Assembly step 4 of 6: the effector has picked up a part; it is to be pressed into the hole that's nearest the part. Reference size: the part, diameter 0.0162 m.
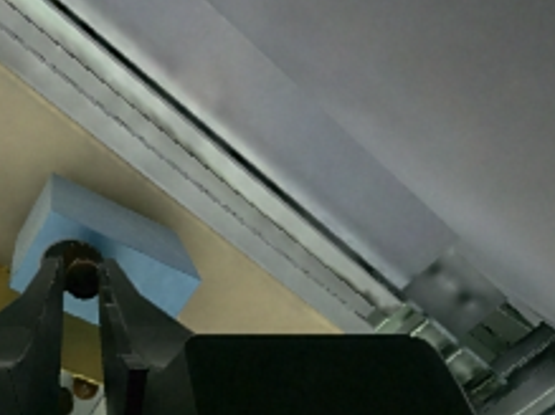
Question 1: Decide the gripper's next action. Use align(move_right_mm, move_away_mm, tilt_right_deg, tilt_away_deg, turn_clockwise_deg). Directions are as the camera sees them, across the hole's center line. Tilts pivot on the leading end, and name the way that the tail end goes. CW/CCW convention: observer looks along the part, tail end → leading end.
align(-4.1, 2.1, -1, 18, 0)

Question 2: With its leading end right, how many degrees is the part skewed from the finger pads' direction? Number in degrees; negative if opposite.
-3.3

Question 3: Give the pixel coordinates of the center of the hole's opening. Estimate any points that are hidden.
x=69, y=266

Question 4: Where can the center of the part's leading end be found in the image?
x=80, y=265

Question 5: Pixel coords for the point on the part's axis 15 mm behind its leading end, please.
x=82, y=274

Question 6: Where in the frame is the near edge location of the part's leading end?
x=79, y=242

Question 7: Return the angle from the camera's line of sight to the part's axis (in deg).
11.3

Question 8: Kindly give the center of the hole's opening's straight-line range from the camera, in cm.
17.3 cm

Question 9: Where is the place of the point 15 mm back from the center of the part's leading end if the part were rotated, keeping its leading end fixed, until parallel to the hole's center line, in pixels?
x=83, y=288

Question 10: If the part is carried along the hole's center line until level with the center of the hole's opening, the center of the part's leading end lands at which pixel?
x=80, y=260

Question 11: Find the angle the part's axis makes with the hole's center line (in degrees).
18.2
